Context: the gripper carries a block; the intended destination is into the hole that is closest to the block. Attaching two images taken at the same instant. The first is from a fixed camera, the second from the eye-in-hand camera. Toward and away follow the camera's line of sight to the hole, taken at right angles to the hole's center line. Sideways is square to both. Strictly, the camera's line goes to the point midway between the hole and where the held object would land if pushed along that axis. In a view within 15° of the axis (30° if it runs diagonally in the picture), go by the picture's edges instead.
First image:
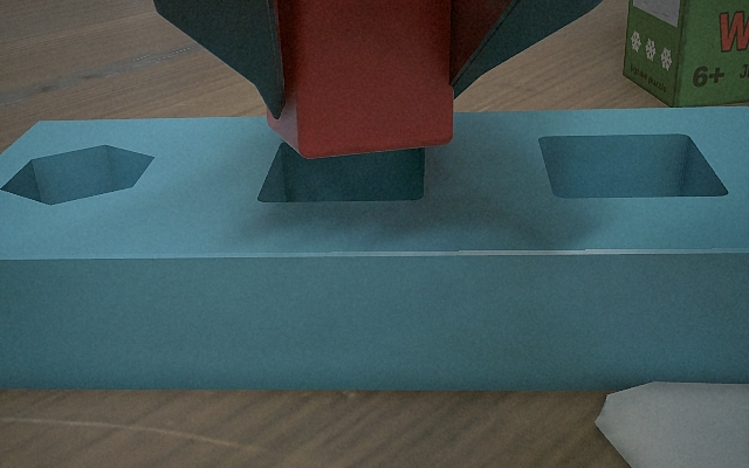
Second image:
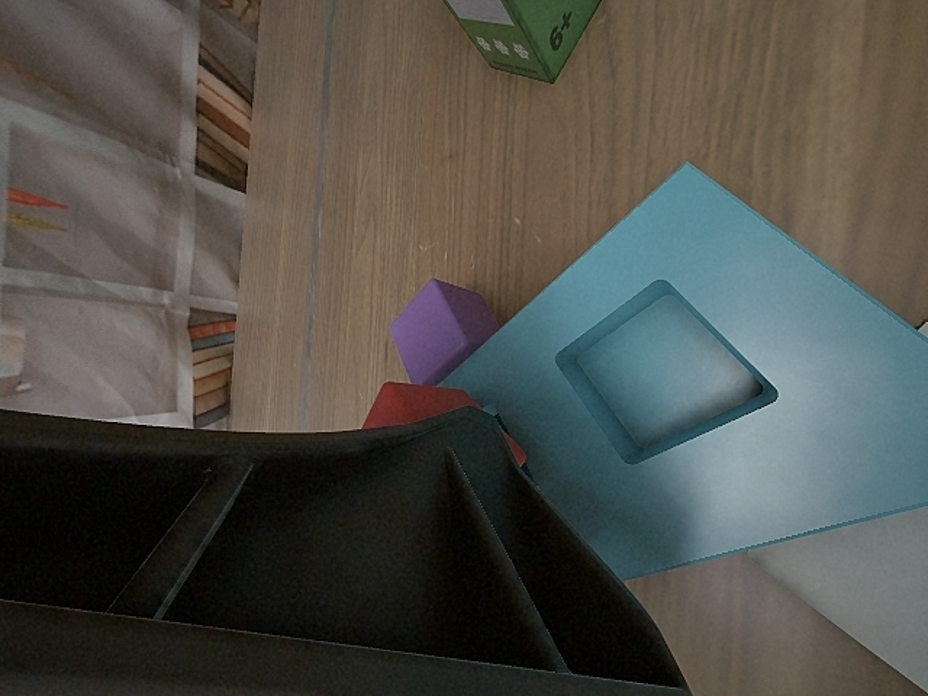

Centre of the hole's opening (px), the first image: (346, 168)
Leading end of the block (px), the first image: (356, 137)
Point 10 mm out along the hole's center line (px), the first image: (344, 133)
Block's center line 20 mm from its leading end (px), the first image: (354, 63)
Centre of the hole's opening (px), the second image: (481, 470)
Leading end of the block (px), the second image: (469, 457)
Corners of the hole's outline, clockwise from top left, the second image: (432, 446), (491, 401), (547, 503), (471, 537)
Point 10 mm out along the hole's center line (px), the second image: (467, 477)
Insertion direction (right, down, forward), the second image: [0.63, 0.05, 0.78]
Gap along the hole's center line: 6.4 mm
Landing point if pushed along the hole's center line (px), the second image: (478, 453)
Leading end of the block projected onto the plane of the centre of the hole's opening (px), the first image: (357, 159)
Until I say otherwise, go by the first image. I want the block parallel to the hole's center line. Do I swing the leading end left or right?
Right
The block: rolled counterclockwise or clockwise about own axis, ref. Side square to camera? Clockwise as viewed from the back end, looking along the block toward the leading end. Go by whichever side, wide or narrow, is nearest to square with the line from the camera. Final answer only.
Counterclockwise
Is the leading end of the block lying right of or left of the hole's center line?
Right
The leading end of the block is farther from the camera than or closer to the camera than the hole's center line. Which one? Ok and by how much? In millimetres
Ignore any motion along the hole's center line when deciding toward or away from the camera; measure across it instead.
6.1 mm farther
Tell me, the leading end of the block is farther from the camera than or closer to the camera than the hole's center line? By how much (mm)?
6.1 mm farther
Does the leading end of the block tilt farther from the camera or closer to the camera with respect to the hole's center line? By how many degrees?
8 deg closer
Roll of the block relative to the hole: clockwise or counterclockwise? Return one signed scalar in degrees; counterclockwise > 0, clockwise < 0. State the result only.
23
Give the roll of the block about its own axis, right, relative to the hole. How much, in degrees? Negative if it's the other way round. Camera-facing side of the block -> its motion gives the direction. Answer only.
23
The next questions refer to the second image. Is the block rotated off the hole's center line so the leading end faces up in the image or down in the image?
Down
